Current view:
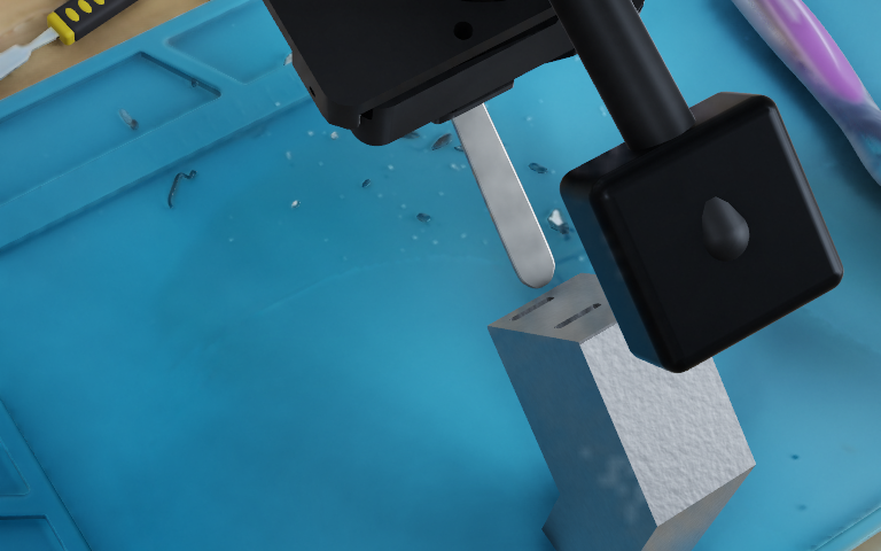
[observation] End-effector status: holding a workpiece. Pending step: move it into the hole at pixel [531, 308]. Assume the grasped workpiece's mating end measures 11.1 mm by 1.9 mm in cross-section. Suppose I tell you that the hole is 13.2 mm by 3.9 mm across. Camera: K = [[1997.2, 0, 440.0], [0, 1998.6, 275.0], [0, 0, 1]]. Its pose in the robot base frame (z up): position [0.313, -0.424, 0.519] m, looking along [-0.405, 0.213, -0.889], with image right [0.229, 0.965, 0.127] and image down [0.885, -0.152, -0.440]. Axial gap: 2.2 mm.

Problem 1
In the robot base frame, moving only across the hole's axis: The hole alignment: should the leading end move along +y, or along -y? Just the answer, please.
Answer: -y

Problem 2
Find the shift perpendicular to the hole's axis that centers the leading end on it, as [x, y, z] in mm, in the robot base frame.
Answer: [5.7, -6.4, 4.7]

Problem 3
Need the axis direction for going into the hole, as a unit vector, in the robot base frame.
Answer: [0.79, 0.29, -0.54]

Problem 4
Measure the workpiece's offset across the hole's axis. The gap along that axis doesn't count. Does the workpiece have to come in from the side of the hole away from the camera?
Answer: Yes

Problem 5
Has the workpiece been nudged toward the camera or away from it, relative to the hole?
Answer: Away from it

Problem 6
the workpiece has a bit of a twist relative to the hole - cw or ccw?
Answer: cw

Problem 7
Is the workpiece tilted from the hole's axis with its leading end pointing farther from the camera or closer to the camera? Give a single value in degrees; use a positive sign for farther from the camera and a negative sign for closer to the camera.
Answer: 4

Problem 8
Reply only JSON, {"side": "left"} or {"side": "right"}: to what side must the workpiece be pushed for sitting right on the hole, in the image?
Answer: {"side": "left"}

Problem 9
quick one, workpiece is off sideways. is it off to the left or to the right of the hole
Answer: to the right

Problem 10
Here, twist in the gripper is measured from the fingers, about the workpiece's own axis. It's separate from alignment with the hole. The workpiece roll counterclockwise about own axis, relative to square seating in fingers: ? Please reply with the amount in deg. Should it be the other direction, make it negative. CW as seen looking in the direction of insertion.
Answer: 0

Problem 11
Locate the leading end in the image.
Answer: [543, 285]

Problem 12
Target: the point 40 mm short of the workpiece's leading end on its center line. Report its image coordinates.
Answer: [483, 149]

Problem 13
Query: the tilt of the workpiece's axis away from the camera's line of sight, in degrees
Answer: 71 degrees

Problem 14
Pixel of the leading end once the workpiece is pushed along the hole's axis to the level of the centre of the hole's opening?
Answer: [546, 293]
